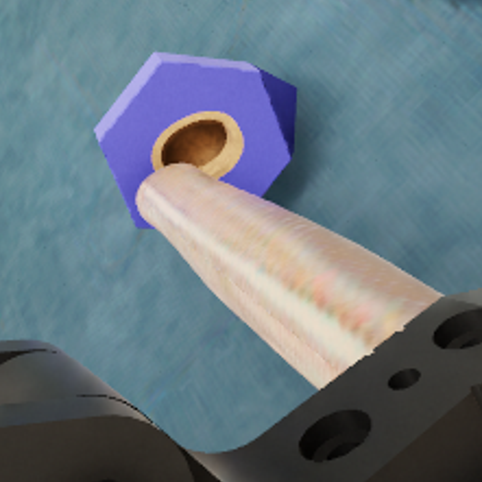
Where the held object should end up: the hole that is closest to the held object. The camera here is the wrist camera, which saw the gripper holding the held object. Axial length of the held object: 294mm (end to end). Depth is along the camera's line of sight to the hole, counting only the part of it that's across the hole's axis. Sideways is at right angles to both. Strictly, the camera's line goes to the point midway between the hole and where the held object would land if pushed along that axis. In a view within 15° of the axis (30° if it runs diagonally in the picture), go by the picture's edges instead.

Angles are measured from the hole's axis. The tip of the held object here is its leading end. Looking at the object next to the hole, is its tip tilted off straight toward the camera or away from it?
Its tip is tilted off away from the camera.

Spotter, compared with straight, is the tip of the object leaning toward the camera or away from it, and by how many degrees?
Away from the camera, 12°

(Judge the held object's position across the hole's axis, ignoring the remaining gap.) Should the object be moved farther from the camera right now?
No

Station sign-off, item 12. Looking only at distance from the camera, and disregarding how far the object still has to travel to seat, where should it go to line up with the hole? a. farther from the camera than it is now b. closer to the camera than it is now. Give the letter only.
b

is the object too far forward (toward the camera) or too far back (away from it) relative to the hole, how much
too far back, 7.6 mm

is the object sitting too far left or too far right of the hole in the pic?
too far left

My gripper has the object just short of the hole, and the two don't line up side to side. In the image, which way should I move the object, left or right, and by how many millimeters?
Right, 16.9 mm
